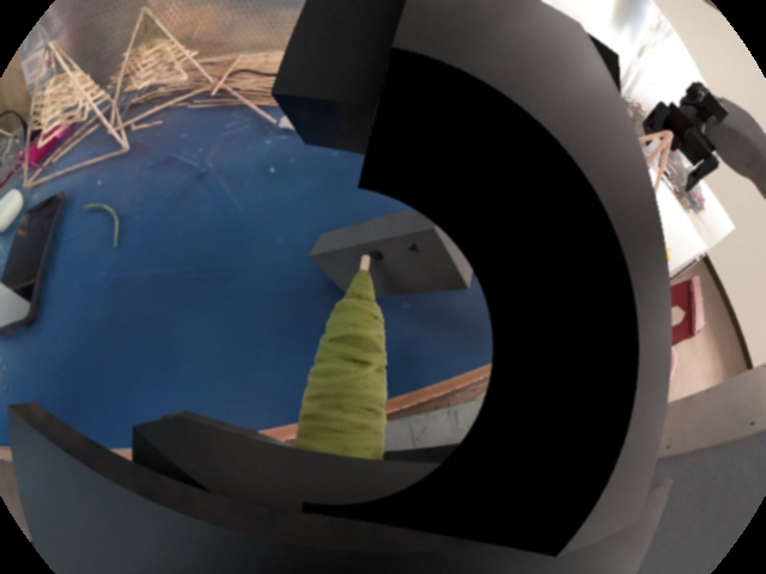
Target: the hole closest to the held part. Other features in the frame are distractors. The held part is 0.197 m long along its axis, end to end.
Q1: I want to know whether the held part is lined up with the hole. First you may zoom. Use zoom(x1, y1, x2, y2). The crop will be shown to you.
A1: zoom(310, 200, 430, 320)
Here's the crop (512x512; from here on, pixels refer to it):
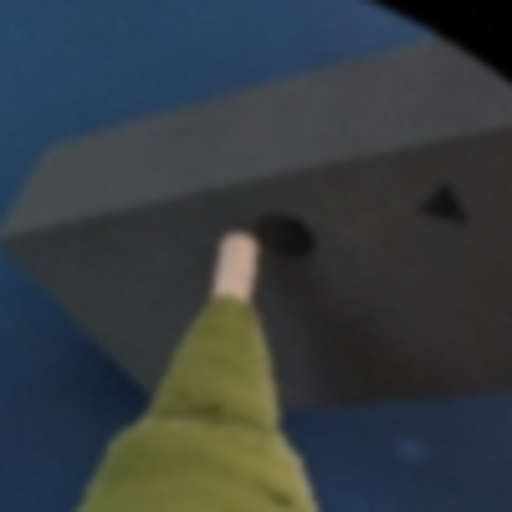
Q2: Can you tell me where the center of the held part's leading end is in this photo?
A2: (240, 241)
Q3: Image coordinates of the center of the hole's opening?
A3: (284, 235)
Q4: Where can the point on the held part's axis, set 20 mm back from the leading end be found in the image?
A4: (218, 380)
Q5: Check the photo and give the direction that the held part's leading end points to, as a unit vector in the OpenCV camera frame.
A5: [0.09, -0.85, 0.51]
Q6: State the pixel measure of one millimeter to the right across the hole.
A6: 7.9
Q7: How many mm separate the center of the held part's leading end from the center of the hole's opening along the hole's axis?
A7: 5.3 mm
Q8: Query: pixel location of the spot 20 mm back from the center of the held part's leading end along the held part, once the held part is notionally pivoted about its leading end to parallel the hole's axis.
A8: (182, 370)
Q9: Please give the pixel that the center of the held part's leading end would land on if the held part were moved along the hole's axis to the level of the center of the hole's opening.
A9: (254, 211)
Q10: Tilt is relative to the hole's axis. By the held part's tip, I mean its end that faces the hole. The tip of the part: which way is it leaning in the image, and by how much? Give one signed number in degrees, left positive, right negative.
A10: 13°
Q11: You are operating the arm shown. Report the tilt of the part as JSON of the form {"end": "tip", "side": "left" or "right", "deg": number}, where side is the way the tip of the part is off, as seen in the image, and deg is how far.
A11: {"end": "tip", "side": "left", "deg": 13}
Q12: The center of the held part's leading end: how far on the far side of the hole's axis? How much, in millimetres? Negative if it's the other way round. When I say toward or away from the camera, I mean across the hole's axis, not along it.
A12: -2.2
